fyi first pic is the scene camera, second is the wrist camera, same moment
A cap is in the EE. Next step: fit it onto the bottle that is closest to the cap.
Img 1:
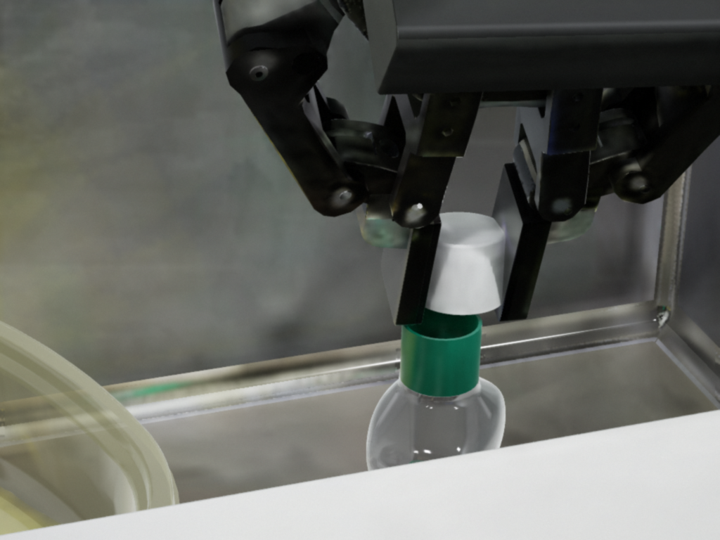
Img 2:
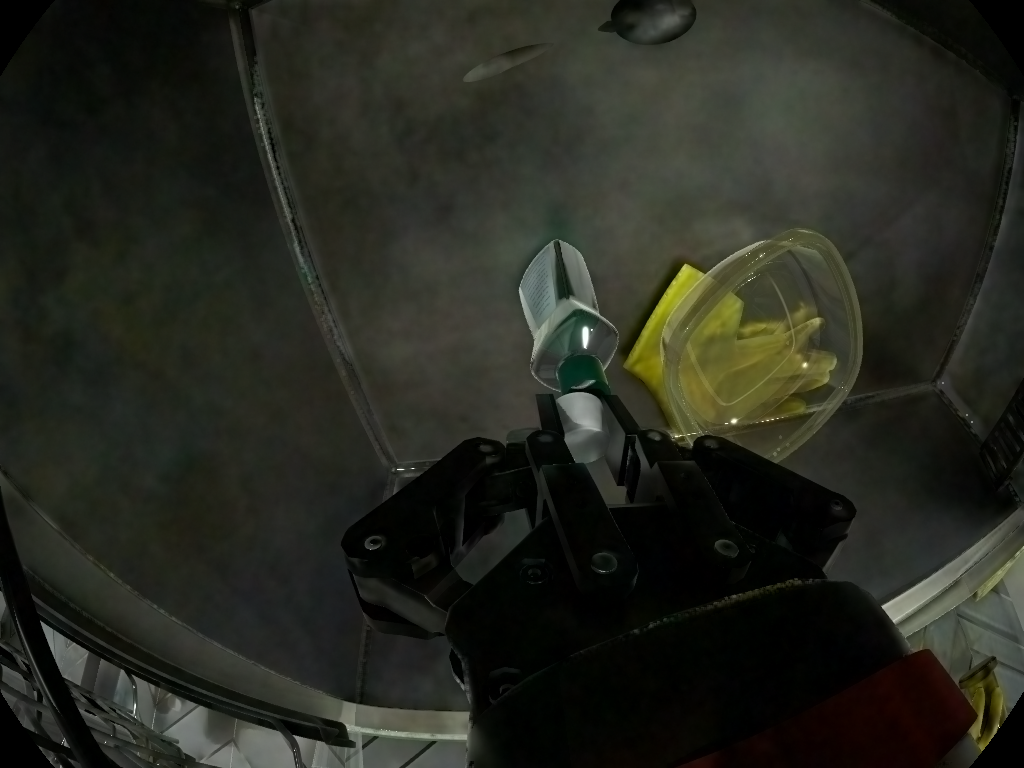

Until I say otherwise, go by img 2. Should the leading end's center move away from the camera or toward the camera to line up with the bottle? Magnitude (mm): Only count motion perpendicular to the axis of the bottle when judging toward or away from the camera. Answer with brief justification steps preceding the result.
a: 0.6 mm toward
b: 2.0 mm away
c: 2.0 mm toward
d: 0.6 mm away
Img 2: leading end at (575, 411), bottle at (587, 397)
Img 1: leading end at (459, 296), bottle at (441, 320)
Let g be the gap along the axis, d the offset away from img 2's camera, and s the offset to the right in img 2
s ≈ -6.2 mm
In img 2 it looks 4.3 mm out along the axis: 0.68 g + 0.73 d + 0.02 s = 4.3
In img 1 it looks 4.1 mm across the axis (right is positive): -0.55 d - 0.84 s = 4.1
Solving: g = 4.3 mm, d = 2.0 mm
So: c
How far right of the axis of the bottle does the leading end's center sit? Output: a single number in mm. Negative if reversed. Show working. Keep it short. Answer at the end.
Leading end at (575, 411), bottle at (587, 397)
Gap along the axis ≈ 4.4 mm
Pushed straight on, it lands at (573, 404)
Its miss has a component of 14.9 px left
Scale that way ≈ 2.41 px/mm
Offset = 14.9 / 2.41 = 6.2 mm
So: -6.2
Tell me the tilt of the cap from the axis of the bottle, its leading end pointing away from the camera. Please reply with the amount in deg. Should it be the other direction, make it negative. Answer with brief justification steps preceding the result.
If it were straight, the cap would be seen about 45° from end-on
It's seen about 49° from end-on
Its tail end leans 49 - 45 = 4° away from the camera, so its leading end points toward the camera
So: -4
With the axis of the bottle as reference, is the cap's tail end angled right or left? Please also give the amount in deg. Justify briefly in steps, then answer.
Leading end at (575, 411)
10 mm back along its center line: (578, 430)
If it were straight, that would be at (579, 429)
The difference has a component of 0.8 px left
At about 2.55 px/mm, that's 0.8 / 2.55 = 0.3 mm
Its tail end leans asin(0.3 / 10) = 2° that way, so its leading end points right
So: Left, 2 deg
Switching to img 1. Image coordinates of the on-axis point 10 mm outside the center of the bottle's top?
(443, 285)
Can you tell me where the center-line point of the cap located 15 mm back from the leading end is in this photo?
(461, 241)
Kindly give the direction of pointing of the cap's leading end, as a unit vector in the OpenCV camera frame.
[-0.02, 0.92, 0.40]
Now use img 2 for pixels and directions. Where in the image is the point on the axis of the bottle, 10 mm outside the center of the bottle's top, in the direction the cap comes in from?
(591, 414)
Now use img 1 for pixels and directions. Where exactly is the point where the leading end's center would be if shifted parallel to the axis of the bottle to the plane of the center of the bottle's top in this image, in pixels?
(458, 311)
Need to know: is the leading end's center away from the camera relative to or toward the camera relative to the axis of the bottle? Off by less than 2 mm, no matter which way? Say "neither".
Away
